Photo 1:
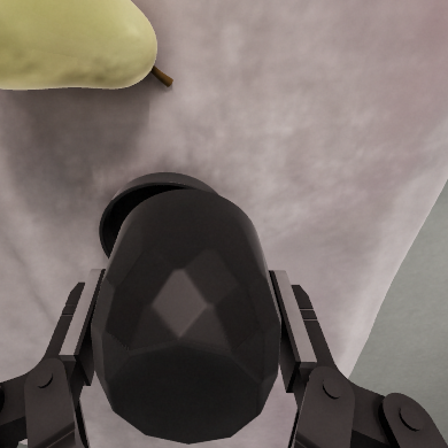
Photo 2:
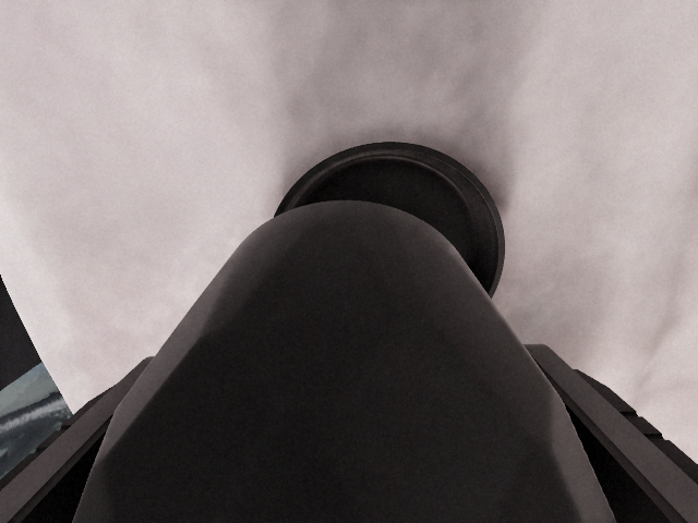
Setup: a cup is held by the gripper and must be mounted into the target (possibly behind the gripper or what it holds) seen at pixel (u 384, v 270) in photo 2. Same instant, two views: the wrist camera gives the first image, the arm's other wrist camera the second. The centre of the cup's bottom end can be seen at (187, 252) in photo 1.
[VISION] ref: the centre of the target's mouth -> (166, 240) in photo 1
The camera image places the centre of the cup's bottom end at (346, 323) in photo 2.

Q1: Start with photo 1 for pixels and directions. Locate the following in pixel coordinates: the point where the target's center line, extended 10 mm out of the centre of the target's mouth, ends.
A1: (164, 252)

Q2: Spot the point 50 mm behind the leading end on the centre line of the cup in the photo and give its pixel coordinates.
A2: (185, 344)

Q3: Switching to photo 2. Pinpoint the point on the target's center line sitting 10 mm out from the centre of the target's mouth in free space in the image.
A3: (387, 283)

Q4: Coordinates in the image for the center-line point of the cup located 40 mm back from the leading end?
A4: (343, 478)

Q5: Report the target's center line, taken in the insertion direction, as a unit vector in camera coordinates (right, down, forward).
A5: [0.00, -0.38, 0.93]

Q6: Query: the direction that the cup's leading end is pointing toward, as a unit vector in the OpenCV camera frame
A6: [0.01, -0.47, 0.88]

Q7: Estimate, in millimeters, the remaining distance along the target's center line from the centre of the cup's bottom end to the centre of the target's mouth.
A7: 19 mm

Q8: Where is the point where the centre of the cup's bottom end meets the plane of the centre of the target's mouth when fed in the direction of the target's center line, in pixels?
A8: (347, 293)

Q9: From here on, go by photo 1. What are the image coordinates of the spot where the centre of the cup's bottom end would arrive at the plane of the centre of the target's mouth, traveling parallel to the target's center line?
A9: (188, 229)

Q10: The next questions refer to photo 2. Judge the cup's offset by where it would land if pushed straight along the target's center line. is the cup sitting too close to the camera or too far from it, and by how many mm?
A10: too far from the camera, 8 mm

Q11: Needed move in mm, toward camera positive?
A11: 8 mm

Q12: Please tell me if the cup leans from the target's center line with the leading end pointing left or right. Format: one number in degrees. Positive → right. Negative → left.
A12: 1

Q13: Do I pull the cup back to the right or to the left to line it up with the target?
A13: right

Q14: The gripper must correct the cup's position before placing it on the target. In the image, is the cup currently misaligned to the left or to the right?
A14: To the left

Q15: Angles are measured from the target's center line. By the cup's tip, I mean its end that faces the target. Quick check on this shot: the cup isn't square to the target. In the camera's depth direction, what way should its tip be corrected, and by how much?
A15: Away from the camera, 6°

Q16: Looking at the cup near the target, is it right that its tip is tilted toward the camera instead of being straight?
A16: Yes

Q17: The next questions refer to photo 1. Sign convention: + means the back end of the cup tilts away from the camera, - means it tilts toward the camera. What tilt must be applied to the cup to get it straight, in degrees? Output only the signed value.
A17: +6
